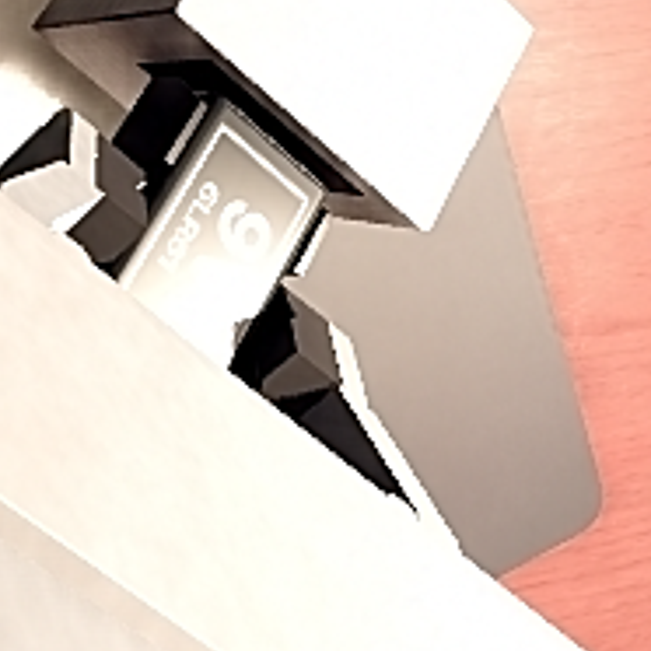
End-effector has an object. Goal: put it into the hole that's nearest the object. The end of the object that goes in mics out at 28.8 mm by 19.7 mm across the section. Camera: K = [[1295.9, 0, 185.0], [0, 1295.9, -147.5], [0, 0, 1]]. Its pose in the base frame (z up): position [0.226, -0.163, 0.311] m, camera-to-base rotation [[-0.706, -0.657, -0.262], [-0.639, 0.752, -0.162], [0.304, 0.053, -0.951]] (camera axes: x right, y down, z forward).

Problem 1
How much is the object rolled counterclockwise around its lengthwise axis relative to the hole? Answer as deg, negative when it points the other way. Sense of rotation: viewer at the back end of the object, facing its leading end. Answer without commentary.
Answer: -2

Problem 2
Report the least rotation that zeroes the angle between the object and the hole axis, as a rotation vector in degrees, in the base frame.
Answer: [-1, 0, 0]

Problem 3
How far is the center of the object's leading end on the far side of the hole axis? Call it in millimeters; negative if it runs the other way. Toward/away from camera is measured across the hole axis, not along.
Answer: 0.4

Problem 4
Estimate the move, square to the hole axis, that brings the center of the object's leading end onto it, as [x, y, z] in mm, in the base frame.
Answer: [0.4, -0.1, 0.2]

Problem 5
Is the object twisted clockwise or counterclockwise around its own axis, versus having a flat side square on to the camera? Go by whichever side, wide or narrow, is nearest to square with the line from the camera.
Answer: clockwise

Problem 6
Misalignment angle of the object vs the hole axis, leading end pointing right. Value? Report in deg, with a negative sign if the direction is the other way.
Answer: -1
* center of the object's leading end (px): (246, 132)
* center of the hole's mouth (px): (247, 127)
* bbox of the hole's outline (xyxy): [135, 59, 366, 196]
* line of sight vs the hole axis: 73 degrees

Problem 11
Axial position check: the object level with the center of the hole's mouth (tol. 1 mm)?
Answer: yes
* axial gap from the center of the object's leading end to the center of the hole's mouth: 0.6 mm
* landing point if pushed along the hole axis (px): (248, 129)
